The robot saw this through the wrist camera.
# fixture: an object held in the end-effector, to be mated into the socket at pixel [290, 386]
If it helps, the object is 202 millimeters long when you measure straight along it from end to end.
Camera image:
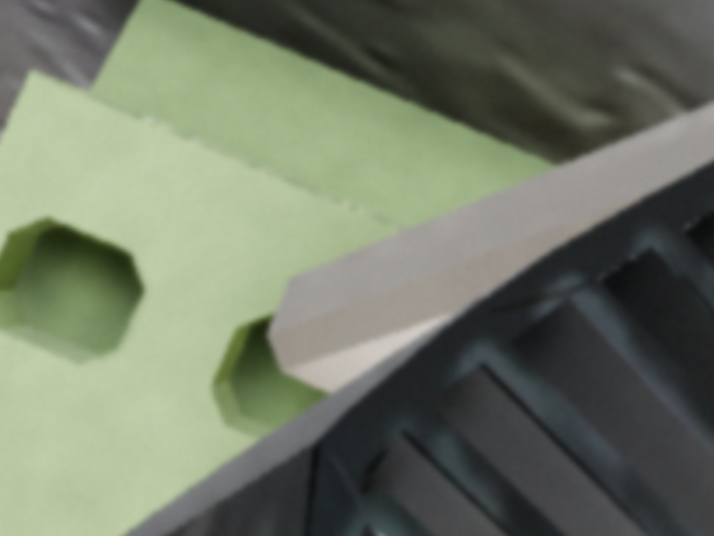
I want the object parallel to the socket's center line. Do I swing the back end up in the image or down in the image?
down
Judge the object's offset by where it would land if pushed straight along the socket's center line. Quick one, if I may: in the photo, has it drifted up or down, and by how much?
Up, 4.5 mm
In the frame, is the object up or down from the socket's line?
It's up from the line in the frame.
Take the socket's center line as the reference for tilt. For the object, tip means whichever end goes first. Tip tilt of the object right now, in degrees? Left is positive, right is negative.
+24.1°
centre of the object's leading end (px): (341, 335)
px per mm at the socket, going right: 12.9
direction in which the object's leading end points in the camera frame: [-0.50, 0.20, 0.85]
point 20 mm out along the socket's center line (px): (268, 398)
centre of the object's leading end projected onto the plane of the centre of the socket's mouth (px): (355, 328)
